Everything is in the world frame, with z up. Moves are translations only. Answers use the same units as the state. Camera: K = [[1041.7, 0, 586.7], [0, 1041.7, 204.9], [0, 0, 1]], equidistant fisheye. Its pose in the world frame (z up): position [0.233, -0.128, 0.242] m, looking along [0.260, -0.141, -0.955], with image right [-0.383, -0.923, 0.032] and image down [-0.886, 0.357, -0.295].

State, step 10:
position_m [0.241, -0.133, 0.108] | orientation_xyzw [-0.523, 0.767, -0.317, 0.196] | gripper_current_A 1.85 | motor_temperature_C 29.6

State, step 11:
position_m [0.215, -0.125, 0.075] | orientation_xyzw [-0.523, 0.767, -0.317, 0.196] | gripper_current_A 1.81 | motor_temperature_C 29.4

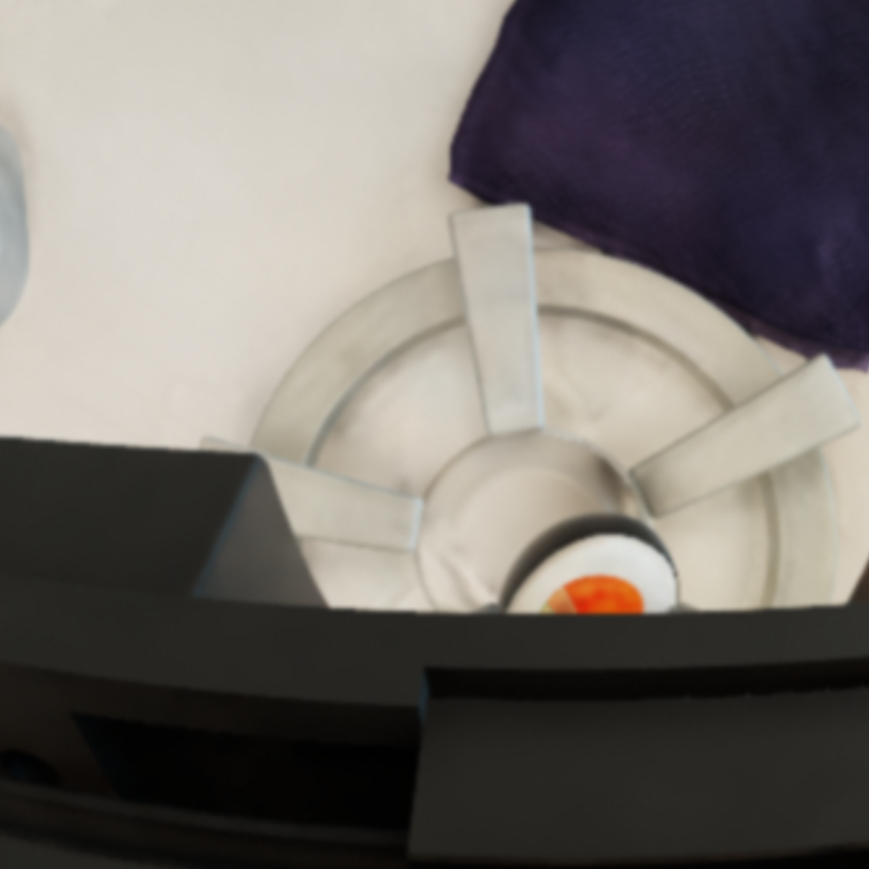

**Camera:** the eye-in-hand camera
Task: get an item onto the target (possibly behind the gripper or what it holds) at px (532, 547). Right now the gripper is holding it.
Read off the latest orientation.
[-0.523, 0.767, -0.317, 0.196]

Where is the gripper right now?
[0.215, -0.125, 0.075]

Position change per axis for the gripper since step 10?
[-0.026, 0.008, -0.033]

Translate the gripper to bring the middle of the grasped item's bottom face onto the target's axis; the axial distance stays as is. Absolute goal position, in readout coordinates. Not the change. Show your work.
Now at [0.215, -0.125, 0.075]
Move by [0.012, 0.005, 0.000]
x: 0.215 + 0.012 = 0.227
y: -0.125 + 0.005 = -0.120
z: 0.075 + 0.000 = 0.075
Answer: [0.227, -0.120, 0.075]

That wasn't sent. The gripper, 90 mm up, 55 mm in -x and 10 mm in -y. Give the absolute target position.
[0.160, -0.135, 0.165]
